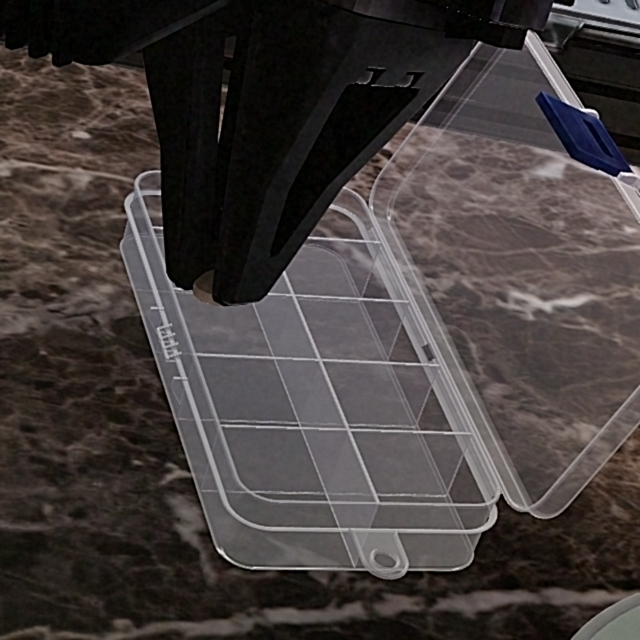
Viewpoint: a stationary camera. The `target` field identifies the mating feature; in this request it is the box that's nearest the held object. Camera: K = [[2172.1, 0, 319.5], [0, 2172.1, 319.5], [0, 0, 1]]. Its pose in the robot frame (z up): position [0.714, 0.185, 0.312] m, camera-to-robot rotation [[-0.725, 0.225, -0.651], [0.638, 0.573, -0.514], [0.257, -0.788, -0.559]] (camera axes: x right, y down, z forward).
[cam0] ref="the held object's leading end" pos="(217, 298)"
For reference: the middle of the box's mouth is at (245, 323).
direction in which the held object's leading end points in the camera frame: [-0.13, 0.85, 0.51]
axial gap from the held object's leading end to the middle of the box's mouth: 4.8 mm
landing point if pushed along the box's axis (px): (212, 314)
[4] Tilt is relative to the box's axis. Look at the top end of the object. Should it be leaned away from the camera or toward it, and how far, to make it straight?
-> Toward the camera, 4 degrees
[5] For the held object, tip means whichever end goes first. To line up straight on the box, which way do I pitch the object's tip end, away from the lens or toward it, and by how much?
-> Away from the lens, 4°
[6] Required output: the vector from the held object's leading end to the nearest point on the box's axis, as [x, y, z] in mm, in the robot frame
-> [-5.3, 6.0, 0.0]
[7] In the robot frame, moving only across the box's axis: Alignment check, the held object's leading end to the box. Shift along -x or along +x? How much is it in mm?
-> -x, 5.3 mm
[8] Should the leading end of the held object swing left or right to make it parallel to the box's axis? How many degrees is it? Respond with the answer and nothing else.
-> left, 8°
